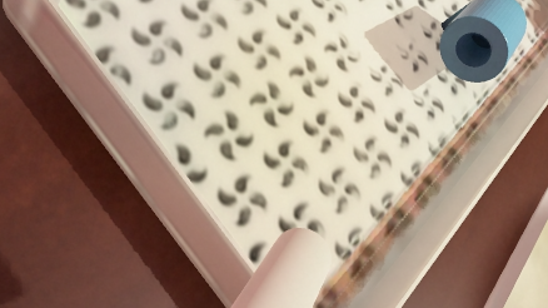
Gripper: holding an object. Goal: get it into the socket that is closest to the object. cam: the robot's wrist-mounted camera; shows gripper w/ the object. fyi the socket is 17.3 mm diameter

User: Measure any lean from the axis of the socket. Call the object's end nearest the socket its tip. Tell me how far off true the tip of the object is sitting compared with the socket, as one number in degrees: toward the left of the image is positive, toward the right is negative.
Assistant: 13°
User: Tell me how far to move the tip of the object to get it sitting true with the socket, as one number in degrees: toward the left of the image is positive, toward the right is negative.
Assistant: -13°
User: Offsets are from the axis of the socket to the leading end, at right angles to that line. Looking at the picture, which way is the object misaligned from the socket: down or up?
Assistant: Up
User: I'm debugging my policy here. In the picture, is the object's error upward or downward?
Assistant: Upward
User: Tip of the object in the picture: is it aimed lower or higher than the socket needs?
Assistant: lower
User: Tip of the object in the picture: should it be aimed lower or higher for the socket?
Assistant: higher
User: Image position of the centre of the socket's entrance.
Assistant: [473, 50]
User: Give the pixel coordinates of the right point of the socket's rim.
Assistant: [491, 52]
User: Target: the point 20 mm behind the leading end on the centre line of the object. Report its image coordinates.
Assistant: [279, 296]
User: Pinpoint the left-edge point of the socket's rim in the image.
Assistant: [455, 47]
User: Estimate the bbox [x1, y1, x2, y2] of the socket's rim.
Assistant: [455, 32, 491, 67]
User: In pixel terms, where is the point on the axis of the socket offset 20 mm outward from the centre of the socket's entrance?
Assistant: [462, 63]
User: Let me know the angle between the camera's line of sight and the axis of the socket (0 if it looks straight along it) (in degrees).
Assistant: 23°
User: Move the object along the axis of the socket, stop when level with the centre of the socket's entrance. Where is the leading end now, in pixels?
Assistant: [472, 44]
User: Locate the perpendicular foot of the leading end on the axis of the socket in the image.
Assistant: [303, 266]
